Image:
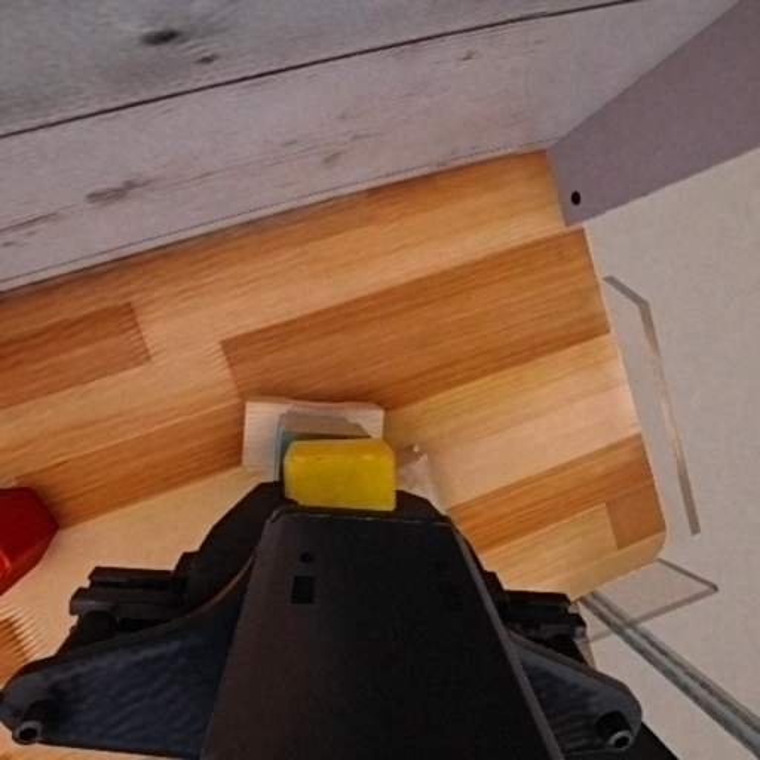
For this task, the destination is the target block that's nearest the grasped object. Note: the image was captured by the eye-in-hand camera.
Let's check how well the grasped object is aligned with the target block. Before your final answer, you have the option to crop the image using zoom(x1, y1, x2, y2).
zoom(210, 350, 440, 580)
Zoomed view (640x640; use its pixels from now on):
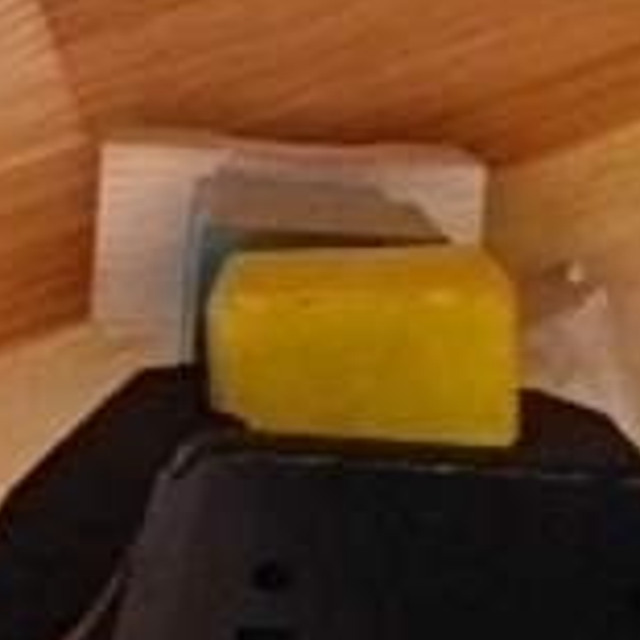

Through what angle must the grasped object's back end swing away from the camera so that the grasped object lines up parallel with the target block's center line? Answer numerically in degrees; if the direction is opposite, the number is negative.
3

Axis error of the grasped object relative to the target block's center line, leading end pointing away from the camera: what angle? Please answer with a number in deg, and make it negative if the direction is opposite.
3

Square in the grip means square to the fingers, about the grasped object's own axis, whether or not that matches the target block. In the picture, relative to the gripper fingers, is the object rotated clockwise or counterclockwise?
It's rotated counterclockwise.

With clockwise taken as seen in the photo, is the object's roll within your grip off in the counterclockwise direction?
Yes

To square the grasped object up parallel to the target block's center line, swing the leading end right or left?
Left

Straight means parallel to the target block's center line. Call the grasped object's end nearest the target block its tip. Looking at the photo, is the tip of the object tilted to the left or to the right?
To the right.

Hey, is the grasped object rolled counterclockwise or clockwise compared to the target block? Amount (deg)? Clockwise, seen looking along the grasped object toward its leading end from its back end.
Counterclockwise, 6°

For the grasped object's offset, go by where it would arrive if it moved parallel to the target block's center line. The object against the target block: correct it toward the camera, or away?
toward the camera

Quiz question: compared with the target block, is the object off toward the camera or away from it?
Away from it
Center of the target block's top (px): (322, 359)
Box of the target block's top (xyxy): [180, 225, 460, 486]
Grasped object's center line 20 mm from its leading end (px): (363, 424)
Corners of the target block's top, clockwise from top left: (200, 225), (460, 239), (438, 486), (180, 481)
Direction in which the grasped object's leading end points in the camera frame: [-0.11, -0.03, 0.99]
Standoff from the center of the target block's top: 4.5 mm
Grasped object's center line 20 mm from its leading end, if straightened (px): (378, 431)
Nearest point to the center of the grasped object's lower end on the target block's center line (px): (325, 369)
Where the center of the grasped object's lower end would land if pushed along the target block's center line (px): (354, 364)
